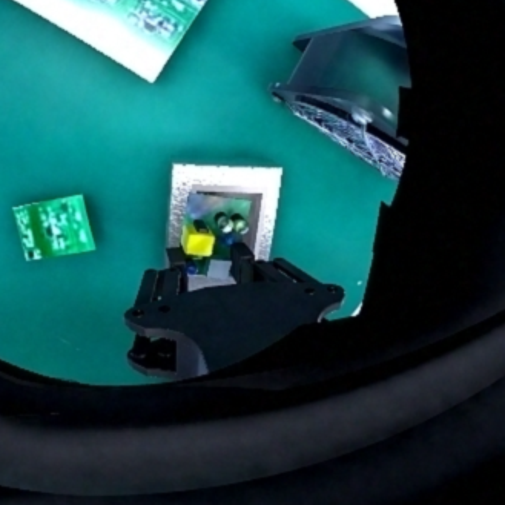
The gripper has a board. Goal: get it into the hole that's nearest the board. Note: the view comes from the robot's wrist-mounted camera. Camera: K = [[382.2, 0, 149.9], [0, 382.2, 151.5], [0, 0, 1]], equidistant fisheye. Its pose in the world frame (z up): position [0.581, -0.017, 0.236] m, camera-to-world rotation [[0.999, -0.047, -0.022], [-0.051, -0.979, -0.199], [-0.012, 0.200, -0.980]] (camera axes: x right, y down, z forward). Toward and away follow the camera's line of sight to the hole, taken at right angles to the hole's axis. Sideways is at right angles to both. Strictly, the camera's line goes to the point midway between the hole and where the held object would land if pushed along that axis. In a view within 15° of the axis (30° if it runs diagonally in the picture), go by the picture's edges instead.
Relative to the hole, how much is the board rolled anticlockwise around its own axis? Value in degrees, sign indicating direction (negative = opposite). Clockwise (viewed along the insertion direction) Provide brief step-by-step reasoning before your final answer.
Across its leading end, its midline runs from (181, 233) to (242, 239)
Matched to the hole, that would run from (180, 236) to (242, 236)
So it's rolled about 6° clockwise
=> -6

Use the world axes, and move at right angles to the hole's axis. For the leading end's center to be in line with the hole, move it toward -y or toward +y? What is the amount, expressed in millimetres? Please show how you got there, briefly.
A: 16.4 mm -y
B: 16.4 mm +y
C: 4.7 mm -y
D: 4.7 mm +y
Move to the right ≈ 8.0 mm, along [0.94, 0.33, 0.00]
Move further from the camera ≈ 7.8 mm, along [0.33, -0.94, 0.00]
y: 8.0 × 0.33 + 7.8 × -0.94 = -4.7 mm
=> C

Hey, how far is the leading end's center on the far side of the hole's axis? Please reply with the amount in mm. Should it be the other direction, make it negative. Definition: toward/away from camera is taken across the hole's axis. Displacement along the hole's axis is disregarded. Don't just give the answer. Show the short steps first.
Leading end at (212, 236), hole at (225, 232)
Gap along the axis ≈ 14.3 mm
Pushed straight in, it lands at (208, 227)
Its miss has a component of 11.7 px nearer to the camera
Scale that way ≈ 1.5 px/mm
Offset = 11.7 / 1.5 = 7.8 mm
=> -7.8

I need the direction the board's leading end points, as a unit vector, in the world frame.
[-0.09, -0.03, -1.00]

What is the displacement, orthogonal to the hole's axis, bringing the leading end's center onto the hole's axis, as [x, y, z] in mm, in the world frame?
[10.1, -4.6, 0.0]

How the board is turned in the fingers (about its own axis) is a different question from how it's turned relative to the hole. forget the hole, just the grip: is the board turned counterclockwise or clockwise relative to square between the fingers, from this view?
clockwise

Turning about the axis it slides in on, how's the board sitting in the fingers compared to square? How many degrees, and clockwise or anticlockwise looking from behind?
10 degrees clockwise

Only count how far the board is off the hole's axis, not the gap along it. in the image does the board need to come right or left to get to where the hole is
right

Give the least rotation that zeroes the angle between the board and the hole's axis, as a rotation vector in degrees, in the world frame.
[2, -5, 0]

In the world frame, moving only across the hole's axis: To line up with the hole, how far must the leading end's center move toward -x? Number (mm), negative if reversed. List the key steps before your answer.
Move to the right ≈ 8.0 mm, along [0.94, 0.33, 0.00]
Move further from the camera ≈ 7.8 mm, along [0.33, -0.94, 0.00]
x: 8.0 × 0.94 + 7.8 × 0.33 = 10.1 mm
=> -10.1

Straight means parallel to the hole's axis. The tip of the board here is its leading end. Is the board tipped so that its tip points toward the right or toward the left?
Its tip points toward the left.

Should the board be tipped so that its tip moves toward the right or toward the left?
Its tip should move toward the right.

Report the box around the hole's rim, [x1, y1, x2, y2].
[189, 190, 262, 270]

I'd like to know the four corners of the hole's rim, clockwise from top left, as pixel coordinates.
(196, 190), (262, 193), (251, 270), (189, 269)

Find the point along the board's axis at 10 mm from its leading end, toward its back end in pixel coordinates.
(216, 243)

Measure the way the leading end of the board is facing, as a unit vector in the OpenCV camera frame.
[-0.08, -0.16, 0.98]

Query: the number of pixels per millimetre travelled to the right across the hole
1.7

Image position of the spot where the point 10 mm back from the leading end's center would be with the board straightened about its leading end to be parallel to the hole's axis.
(214, 244)

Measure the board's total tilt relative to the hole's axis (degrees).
6

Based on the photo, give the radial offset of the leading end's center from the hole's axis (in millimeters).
11.1
